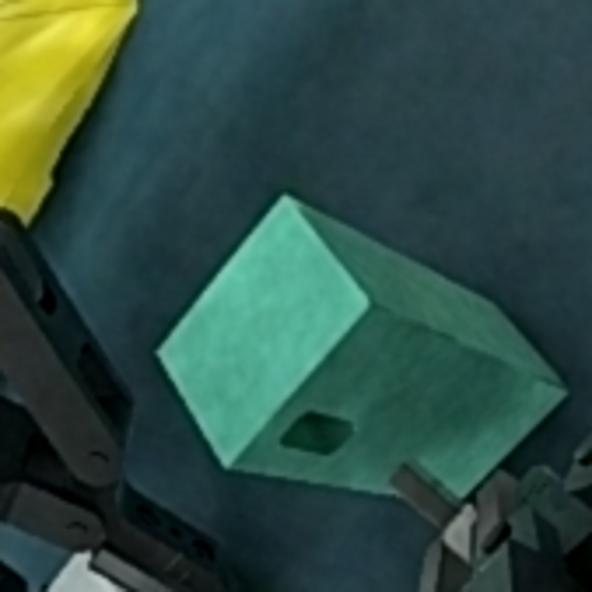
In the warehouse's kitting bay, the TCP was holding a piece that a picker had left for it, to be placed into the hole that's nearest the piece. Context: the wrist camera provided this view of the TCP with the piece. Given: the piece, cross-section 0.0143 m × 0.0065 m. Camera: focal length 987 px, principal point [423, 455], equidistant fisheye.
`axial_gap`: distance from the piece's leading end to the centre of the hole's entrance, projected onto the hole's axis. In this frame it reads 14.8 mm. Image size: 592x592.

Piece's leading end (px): [399, 470]
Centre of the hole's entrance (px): [319, 434]
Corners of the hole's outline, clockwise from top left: [305, 409], [362, 424], [332, 456], [273, 444]
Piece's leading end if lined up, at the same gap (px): [363, 498]
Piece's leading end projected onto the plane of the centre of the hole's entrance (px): [354, 407]
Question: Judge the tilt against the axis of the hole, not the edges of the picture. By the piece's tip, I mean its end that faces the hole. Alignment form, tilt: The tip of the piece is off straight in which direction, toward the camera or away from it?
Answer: The tip is off straight by 22° toward the camera.
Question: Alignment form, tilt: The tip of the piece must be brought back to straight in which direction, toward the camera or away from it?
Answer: The tip must be brought back 22° away from the camera.
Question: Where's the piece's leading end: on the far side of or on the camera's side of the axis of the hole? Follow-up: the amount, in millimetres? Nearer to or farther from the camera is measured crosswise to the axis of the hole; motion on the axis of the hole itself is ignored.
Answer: Camera's side, 0.6 mm
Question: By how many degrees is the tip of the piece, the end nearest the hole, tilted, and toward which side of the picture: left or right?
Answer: 14° to the left
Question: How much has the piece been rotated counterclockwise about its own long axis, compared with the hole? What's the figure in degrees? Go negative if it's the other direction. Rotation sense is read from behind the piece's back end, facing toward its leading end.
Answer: -10
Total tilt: 26 deg
